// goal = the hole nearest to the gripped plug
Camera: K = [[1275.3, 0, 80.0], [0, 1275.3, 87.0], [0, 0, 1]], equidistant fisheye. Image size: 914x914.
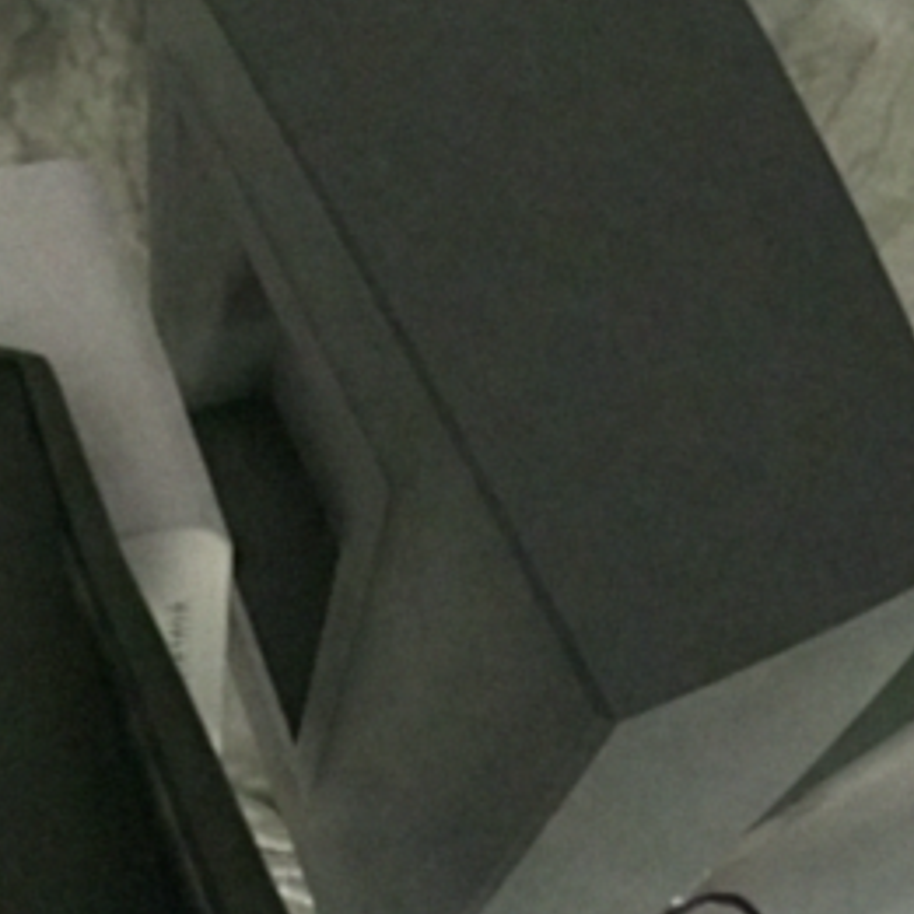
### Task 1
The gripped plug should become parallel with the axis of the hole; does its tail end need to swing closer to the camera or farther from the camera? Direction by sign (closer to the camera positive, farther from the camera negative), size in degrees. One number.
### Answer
1
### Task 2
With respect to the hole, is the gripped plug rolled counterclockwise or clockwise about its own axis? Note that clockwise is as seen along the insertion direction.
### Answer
counterclockwise
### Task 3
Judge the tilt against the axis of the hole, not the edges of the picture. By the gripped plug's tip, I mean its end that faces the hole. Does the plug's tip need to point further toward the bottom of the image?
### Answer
No
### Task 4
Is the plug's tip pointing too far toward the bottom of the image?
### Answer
Yes
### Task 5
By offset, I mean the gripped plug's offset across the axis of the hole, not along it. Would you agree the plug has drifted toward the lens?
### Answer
Yes
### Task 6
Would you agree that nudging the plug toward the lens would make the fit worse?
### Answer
Yes
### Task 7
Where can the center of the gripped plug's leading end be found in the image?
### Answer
[163, 489]
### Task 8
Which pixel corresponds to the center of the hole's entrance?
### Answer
[240, 440]
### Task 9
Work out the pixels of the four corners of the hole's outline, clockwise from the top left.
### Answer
[176, 105], [355, 479], [295, 749], [172, 416]
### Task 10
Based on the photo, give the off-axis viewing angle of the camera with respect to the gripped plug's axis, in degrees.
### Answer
82°
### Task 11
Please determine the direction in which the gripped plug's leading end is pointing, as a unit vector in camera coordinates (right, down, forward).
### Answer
[0.98, -0.14, 0.12]
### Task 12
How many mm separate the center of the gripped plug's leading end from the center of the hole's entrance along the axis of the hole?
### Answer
12 mm
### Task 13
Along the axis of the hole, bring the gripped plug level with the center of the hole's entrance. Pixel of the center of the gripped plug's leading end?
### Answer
[259, 467]
